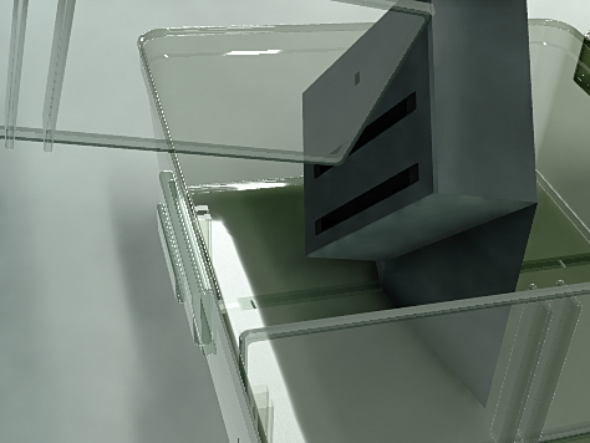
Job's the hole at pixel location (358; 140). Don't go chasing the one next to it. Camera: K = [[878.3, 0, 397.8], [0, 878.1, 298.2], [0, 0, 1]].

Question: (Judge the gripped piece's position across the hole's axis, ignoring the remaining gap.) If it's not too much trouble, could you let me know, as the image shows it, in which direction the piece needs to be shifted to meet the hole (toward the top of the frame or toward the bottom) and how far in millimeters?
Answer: Toward the bottom of the frame, 8.8 mm
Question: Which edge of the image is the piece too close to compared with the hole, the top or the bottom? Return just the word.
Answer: top
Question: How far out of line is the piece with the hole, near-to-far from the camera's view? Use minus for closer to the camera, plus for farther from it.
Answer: -19.4 mm
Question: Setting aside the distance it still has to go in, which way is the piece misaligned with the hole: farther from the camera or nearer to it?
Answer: Nearer
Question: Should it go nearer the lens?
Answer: No
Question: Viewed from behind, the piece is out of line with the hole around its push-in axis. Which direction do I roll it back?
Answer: Clockwise
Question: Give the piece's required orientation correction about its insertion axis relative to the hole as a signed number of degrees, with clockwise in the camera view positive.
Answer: 20°
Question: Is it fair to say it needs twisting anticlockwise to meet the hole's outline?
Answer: No
